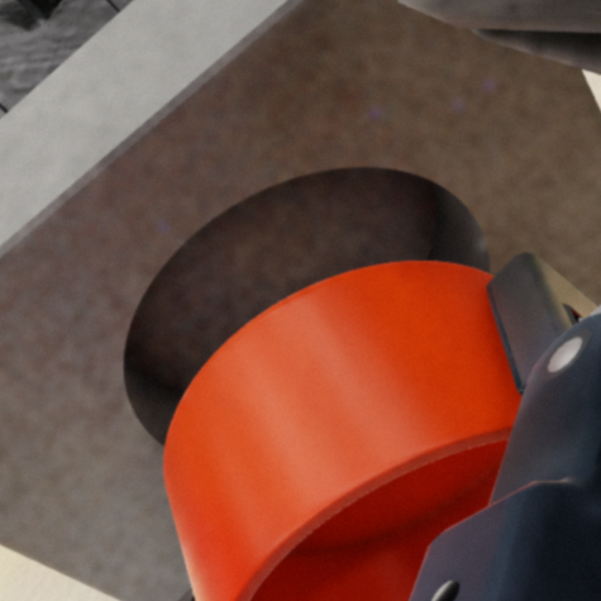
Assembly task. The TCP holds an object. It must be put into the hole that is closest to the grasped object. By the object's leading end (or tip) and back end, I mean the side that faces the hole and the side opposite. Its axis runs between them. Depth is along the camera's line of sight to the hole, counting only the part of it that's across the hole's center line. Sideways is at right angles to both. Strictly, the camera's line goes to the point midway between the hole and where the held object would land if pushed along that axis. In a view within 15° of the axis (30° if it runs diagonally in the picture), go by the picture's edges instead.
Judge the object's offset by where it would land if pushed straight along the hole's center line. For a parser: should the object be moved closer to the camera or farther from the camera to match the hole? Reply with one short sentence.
It should be moved closer to the camera.
